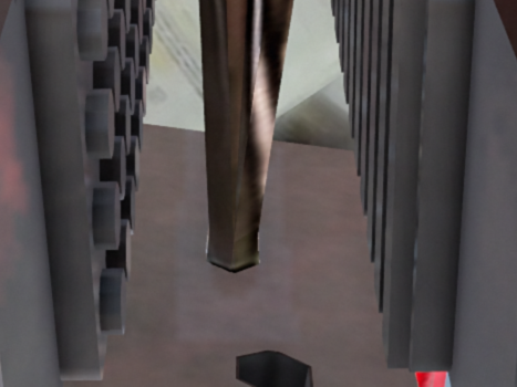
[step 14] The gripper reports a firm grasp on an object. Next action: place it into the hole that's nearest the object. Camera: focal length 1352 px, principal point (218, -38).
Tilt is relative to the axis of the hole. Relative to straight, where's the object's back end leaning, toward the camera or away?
It's leaning toward the camera.

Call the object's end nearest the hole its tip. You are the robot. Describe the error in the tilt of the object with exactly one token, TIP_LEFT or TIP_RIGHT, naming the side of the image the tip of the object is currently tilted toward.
TIP_RIGHT

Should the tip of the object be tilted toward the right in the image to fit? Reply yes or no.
no

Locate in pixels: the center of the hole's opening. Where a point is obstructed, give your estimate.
(274, 372)

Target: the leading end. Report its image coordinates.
(232, 256)

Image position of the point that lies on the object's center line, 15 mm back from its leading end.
(235, 123)

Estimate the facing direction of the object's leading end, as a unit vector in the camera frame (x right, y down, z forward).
[-0.01, 0.89, 0.45]

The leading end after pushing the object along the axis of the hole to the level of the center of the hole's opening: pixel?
(215, 362)

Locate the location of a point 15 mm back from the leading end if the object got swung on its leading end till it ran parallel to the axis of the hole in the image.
(256, 112)

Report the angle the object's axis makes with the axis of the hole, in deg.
11.6
